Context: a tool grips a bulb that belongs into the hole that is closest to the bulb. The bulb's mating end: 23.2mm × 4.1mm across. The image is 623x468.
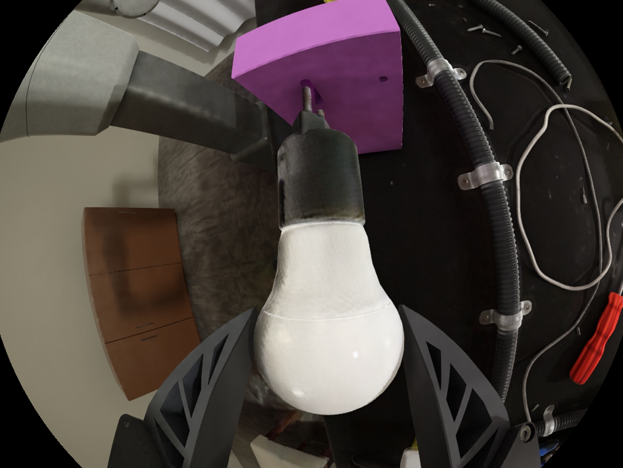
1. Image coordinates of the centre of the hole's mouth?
[312, 92]
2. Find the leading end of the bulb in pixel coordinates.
[313, 100]
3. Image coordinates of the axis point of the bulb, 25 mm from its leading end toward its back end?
[316, 142]
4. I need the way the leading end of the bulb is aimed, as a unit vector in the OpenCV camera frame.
[-0.06, -0.99, 0.13]
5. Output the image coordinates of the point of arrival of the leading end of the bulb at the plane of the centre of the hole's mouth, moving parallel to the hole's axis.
[313, 96]
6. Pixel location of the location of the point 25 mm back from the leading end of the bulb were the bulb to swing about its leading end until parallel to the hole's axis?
[317, 146]
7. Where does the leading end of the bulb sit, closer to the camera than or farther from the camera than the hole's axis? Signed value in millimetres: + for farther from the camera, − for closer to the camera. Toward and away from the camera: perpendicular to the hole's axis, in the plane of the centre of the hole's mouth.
2.8
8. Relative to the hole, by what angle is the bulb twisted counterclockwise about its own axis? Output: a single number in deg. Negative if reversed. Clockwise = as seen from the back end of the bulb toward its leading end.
0
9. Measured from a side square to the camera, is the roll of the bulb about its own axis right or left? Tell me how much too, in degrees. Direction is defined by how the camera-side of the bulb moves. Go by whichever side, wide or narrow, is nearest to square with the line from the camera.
18 degrees left
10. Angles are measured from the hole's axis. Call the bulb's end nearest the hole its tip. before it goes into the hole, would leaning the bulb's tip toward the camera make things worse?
no
